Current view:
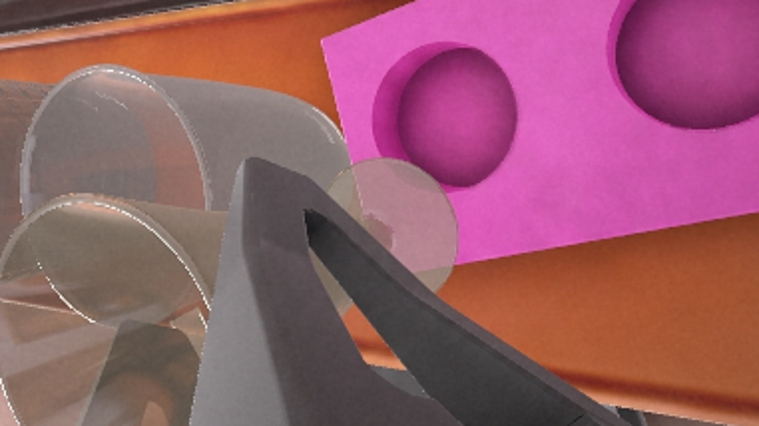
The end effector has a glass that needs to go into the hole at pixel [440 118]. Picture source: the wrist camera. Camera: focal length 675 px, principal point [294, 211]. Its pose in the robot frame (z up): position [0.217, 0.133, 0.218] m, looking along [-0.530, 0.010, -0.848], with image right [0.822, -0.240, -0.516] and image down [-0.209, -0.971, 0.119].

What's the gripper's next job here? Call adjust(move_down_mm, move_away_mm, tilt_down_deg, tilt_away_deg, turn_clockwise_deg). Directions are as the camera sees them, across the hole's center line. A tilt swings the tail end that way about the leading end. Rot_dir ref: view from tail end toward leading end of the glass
adjust(-28.5, -15.0, 0, 0, 0)
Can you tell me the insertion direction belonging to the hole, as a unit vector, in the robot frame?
[0.00, 0.00, -1.00]
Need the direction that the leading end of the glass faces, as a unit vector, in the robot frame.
[0.00, 0.00, -1.00]
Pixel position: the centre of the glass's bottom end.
[385, 233]
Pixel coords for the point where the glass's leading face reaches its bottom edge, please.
[400, 308]
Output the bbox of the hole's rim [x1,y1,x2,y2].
[371, 41, 517, 193]
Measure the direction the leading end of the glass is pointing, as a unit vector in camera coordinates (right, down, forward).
[0.52, -0.12, 0.85]
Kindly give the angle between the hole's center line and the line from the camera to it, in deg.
19°
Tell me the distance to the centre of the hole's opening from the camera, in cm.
19.9 cm
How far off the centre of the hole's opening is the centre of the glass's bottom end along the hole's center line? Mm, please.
19 mm
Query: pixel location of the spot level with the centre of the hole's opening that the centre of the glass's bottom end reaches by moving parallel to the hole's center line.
[411, 224]
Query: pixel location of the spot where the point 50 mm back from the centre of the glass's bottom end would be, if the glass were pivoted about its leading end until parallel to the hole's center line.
[289, 268]
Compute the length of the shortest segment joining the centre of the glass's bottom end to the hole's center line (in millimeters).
32 mm
